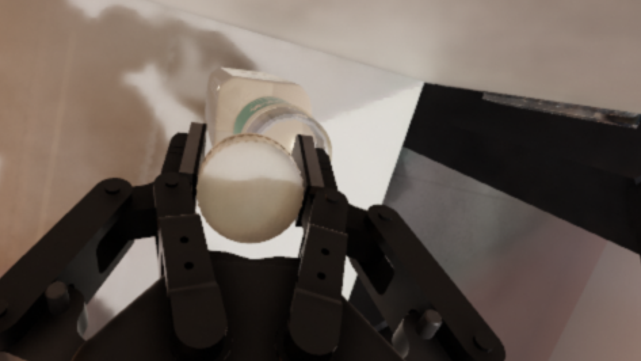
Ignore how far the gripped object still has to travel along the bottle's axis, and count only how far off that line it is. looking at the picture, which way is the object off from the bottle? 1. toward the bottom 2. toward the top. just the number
1

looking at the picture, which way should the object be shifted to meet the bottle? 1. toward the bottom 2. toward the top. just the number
2

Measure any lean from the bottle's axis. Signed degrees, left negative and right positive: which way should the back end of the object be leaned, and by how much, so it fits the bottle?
+5°

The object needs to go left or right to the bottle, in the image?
Right

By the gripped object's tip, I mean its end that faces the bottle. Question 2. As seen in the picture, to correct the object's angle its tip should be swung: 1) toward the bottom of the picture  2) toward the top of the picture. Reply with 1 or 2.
2

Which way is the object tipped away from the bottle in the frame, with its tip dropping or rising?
dropping
